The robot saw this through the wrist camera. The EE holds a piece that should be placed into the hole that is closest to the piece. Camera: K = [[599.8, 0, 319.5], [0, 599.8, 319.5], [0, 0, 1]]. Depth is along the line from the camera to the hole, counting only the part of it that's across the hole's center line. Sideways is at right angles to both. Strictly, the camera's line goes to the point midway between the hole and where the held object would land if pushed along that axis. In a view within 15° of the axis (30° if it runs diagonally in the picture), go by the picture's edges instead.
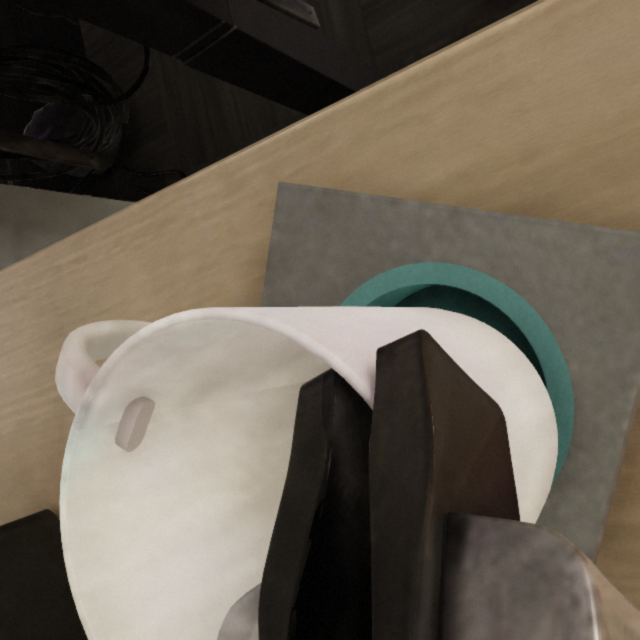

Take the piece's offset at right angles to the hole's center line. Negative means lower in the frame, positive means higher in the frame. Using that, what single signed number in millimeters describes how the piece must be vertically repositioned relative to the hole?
+7.3 mm
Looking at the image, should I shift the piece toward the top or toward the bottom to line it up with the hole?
Shift it toward the top of the image.
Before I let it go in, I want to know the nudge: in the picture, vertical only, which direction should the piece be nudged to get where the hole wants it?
Up
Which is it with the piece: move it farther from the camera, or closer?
Move it farther from the camera, 4.0 mm.
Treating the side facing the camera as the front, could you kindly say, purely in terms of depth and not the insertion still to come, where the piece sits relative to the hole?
In front of it
